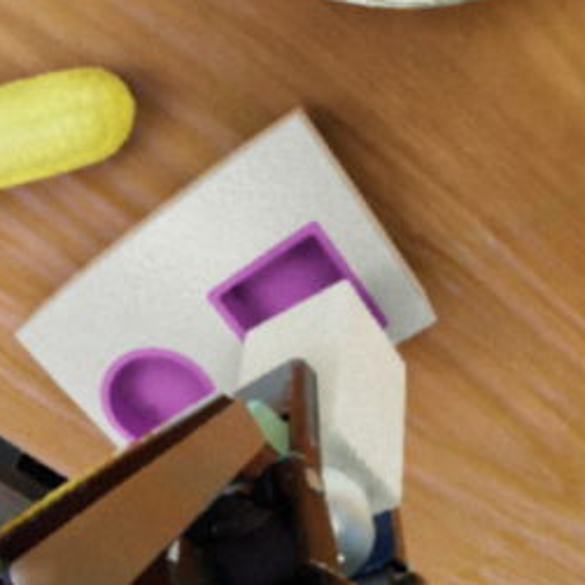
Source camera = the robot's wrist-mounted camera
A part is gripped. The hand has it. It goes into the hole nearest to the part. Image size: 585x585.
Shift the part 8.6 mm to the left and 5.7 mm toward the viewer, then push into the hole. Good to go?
No. Swing the part's rear end 5° to the right and 8° toward the viewer, pivoting on its leading end. Then make that move, and push it straight in.
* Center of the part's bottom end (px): [327, 349]
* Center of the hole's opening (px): [297, 309]
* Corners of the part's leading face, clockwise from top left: [244, 331], [346, 276], [407, 365], [310, 411]
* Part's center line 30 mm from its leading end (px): [321, 415]
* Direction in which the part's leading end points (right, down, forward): [-0.03, -0.57, 0.82]
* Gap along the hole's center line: 16.1 mm
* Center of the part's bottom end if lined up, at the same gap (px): [297, 331]
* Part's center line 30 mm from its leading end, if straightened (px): [330, 402]
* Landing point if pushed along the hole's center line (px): [325, 326]
